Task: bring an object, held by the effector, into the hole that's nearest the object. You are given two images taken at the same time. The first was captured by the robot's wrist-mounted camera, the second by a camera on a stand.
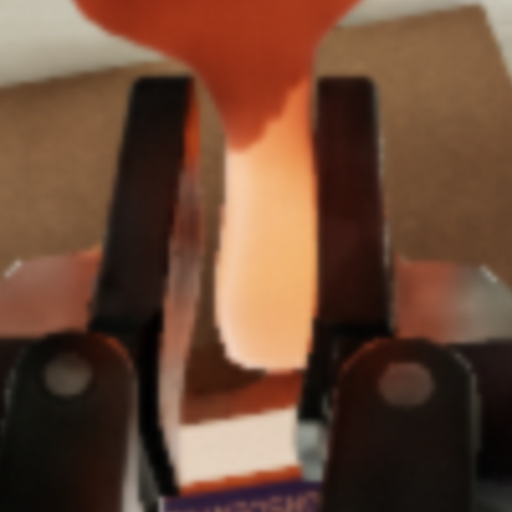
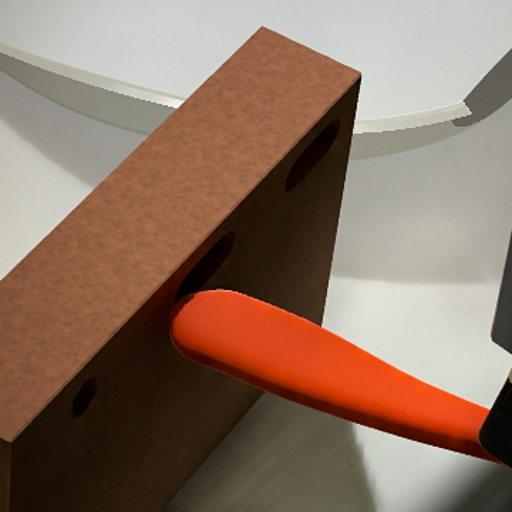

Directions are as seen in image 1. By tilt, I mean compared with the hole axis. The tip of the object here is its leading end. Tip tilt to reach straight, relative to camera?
9° toward the camera.

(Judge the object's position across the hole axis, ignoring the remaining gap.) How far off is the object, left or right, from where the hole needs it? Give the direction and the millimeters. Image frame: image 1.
16.4 mm right

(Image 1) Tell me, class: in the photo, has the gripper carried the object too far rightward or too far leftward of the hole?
It has carried it too far rightward.

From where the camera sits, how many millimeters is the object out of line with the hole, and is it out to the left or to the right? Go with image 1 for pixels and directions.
16.4 mm, to the right

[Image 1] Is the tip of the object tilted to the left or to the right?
The tip is tilted to the right.

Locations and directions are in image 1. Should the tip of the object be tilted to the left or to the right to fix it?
The tip should be tilted to the left.

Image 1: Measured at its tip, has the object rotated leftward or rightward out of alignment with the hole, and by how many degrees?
Rightward, 2°
